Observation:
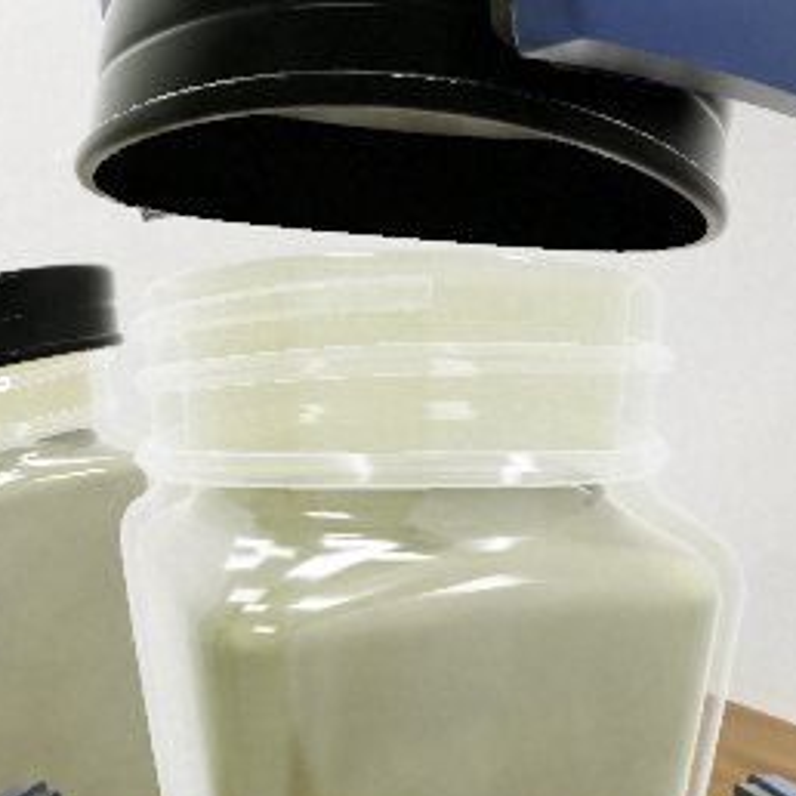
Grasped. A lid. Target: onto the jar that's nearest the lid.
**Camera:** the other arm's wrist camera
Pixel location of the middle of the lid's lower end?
x=401, y=193
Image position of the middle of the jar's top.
x=403, y=267
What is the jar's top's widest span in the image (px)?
519 px
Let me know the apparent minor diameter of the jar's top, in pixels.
43 px
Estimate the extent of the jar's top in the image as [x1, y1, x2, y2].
[142, 245, 661, 286]
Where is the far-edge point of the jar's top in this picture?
x=402, y=280
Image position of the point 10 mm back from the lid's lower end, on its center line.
x=417, y=67
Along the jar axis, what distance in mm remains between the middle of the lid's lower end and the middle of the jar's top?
5 mm
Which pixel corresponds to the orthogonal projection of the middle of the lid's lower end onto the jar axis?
x=403, y=201
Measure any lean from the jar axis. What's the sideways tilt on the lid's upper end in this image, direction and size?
Right, 6°
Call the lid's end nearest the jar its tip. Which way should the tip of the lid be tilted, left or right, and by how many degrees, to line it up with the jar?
Right, 6 degrees
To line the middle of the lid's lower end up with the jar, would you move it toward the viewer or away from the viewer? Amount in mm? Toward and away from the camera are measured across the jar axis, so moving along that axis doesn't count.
Can't tell exactly from this view: somewhere between 7 mm toward and 8 mm away. A closer look or another angle would help.
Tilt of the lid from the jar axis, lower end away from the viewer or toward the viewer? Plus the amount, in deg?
Toward, 4°
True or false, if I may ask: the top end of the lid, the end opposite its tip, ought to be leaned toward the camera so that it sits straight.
True
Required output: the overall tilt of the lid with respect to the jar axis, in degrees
7°
